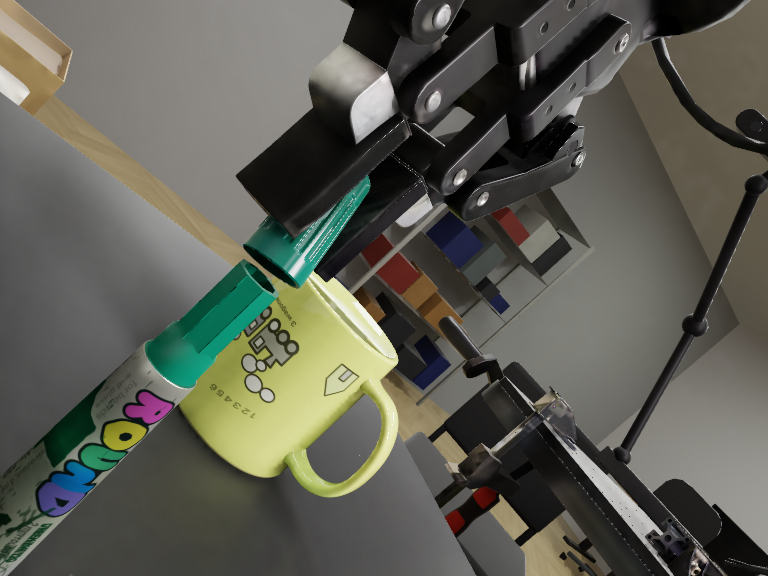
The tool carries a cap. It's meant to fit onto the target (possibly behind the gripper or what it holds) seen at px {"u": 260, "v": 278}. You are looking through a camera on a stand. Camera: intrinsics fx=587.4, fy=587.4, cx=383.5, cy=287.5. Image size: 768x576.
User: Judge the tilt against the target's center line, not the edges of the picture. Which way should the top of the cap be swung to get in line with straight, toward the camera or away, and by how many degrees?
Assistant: Toward the camera, 20.9°
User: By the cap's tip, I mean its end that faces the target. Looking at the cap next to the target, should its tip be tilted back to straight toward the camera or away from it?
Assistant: Its tip should be tilted back away from the camera.
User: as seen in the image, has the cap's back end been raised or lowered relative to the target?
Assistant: it's been raised.
